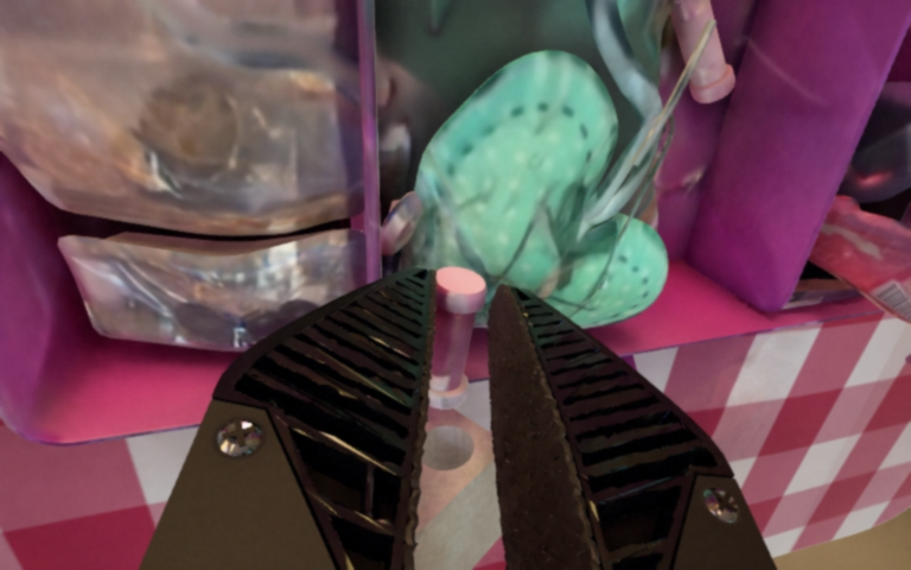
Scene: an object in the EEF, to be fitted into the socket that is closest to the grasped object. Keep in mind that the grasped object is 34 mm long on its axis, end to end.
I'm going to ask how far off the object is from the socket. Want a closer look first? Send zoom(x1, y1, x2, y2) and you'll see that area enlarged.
zoom(320, 200, 660, 540)
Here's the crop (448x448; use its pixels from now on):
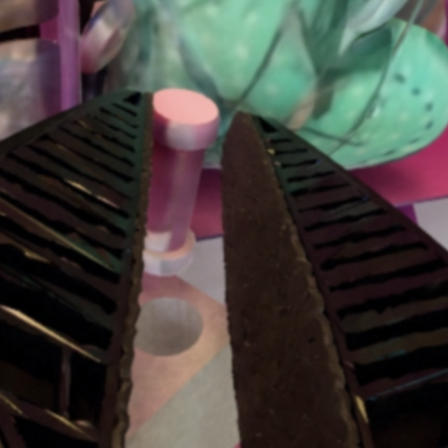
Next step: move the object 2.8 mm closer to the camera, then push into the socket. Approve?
No. Swing the object's tail end 12° left, pivoting on its leading end. Then make that move, and push it straight in.
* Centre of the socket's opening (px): x=164, y=325
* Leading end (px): x=159, y=254
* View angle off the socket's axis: 42°
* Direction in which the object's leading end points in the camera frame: [-0.18, 0.85, 0.50]
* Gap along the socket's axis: 16.1 mm
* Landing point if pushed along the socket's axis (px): x=163, y=314
